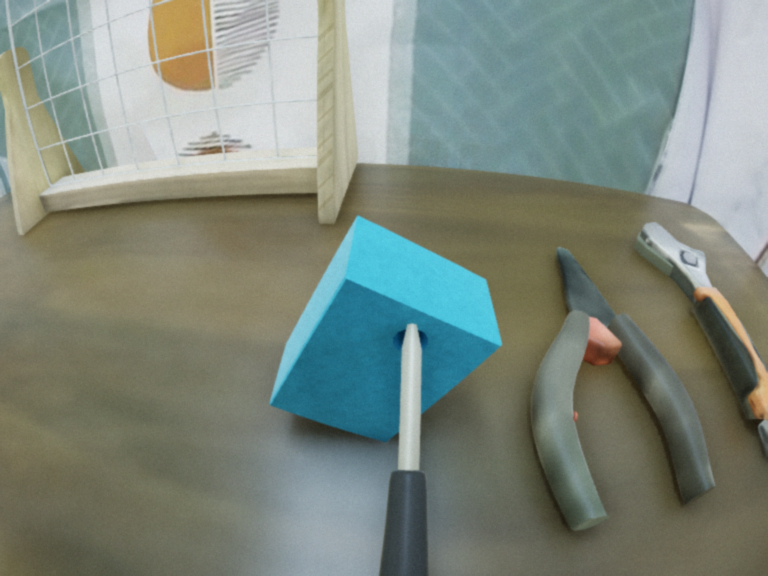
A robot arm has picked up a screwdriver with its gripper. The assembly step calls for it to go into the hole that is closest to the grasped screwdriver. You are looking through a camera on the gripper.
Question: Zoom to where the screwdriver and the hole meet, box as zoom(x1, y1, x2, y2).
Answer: zoom(320, 280, 520, 480)
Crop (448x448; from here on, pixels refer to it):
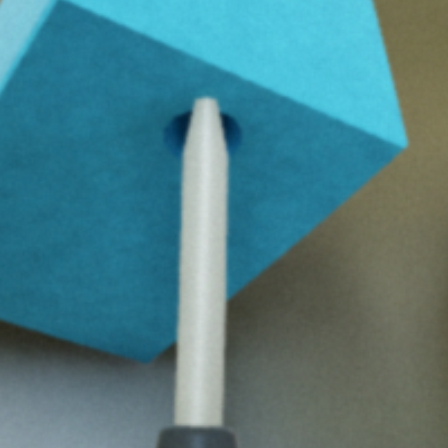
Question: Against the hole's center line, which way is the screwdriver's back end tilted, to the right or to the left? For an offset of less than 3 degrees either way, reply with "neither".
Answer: neither
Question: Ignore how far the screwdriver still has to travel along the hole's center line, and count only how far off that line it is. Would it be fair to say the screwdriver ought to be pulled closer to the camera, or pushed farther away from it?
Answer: pushed
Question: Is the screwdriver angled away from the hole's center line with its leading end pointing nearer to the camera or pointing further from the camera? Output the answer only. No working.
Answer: nearer
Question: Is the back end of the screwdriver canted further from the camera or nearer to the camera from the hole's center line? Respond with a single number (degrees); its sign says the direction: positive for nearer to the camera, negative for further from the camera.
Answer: -25.8
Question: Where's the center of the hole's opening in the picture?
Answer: (202, 137)
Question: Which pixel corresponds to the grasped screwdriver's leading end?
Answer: (206, 101)
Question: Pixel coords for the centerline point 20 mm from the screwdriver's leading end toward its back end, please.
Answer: (202, 287)
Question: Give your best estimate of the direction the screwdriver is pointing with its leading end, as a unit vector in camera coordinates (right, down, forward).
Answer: [0.04, -0.91, 0.41]
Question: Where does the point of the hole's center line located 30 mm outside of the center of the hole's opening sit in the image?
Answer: (203, 377)
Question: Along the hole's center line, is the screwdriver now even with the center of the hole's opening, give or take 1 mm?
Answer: yes
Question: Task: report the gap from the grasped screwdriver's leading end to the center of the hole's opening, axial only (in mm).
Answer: 0.7
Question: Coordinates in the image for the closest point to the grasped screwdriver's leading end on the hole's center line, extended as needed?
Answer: (203, 142)
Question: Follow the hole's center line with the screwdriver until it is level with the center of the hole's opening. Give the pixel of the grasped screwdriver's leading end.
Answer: (206, 96)
